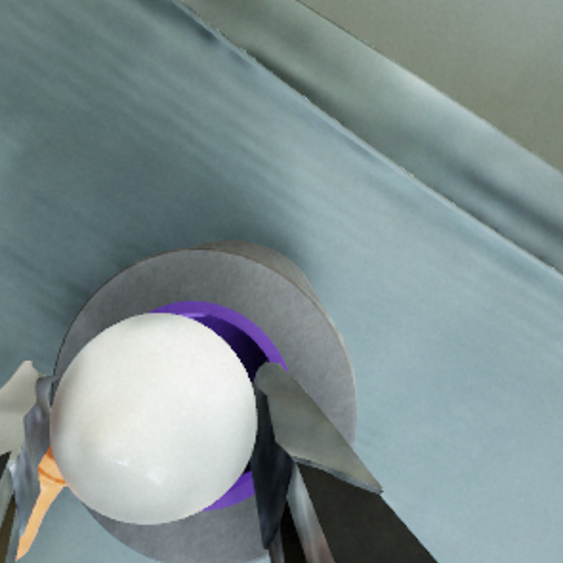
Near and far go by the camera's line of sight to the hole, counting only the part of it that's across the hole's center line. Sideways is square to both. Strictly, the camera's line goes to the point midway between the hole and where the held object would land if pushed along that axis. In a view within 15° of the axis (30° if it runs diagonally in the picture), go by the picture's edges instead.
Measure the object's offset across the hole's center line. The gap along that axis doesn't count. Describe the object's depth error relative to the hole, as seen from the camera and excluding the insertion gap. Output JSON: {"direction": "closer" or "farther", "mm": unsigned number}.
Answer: {"direction": "farther", "mm": 2.1}
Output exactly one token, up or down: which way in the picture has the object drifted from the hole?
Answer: up
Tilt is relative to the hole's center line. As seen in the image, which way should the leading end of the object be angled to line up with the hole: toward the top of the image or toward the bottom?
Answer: bottom
